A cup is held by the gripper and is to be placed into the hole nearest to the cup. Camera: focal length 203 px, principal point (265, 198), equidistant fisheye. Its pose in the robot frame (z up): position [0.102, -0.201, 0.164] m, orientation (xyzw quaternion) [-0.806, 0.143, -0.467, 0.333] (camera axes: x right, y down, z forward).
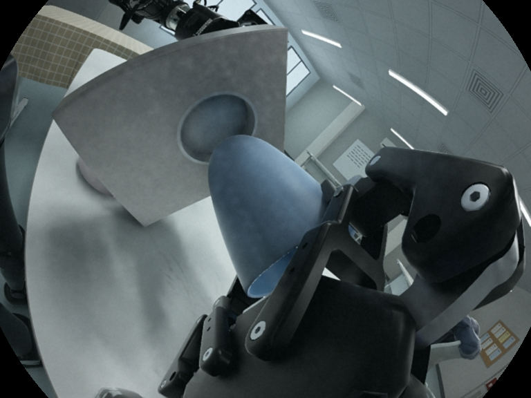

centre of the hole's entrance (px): (219, 131)
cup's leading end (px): (235, 158)
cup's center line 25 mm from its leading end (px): (246, 175)
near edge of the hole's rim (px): (200, 101)
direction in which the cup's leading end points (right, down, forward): [-0.46, -0.68, 0.57]
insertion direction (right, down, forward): [-0.48, -0.72, 0.50]
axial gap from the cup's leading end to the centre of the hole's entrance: 3 mm
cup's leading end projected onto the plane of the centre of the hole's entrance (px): (233, 155)
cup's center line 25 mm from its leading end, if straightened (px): (247, 176)
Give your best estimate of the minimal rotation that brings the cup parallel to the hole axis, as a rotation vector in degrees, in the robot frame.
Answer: [2, 0, 4]
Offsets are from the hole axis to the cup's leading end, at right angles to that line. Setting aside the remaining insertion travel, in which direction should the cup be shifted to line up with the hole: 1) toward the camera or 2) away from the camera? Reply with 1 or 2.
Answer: 1
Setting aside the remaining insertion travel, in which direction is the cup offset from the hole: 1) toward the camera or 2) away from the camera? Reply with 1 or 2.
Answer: 2
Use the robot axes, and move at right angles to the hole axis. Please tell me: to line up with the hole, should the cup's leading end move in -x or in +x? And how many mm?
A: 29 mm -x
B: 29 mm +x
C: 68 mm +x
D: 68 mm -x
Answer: A
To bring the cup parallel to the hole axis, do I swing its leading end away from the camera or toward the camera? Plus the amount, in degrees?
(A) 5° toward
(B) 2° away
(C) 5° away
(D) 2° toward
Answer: A
